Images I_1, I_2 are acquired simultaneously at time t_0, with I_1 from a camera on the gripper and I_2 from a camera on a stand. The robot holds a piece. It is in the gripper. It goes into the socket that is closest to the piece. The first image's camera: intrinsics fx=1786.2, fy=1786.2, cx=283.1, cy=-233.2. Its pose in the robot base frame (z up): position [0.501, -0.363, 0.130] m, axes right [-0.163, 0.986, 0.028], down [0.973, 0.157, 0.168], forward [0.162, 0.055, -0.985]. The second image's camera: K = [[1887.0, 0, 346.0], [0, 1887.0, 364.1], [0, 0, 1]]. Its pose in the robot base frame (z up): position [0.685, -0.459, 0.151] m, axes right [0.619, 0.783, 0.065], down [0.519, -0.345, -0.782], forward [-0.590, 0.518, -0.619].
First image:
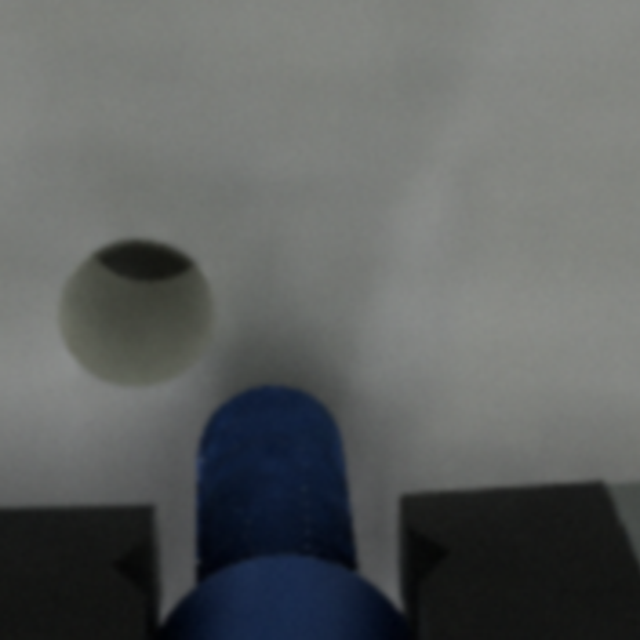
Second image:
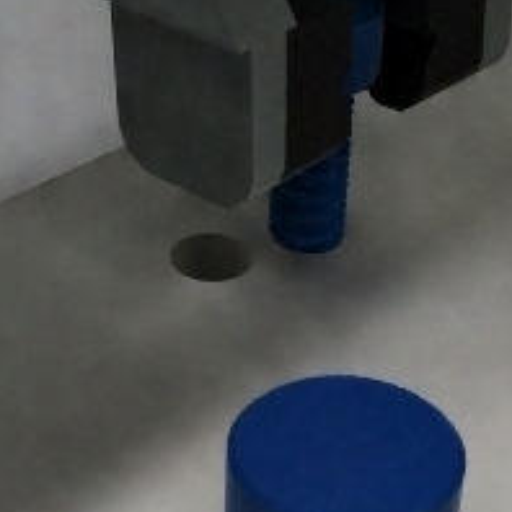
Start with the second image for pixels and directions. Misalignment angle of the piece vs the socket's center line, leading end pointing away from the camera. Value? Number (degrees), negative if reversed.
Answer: -1
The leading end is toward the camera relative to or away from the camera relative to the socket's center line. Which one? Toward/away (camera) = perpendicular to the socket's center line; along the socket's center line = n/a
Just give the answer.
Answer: away
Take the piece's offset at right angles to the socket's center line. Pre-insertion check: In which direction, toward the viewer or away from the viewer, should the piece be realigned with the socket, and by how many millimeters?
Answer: Toward the viewer, 1.0 mm
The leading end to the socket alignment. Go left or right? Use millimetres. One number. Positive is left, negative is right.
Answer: 10.1
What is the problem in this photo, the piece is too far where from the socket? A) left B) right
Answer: B
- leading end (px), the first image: (270, 447)
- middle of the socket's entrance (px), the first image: (137, 315)
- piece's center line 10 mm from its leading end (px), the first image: (275, 551)
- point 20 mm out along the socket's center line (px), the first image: (115, 516)
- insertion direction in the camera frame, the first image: [-0.03, -0.17, 0.99]
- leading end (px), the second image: (306, 232)
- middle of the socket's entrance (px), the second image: (211, 256)
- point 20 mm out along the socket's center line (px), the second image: (215, 95)
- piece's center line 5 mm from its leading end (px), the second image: (308, 193)
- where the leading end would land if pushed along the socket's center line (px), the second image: (304, 255)
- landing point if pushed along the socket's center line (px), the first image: (269, 420)
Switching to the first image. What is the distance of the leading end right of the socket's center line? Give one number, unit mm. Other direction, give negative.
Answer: 7.8
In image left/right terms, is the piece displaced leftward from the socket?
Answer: No
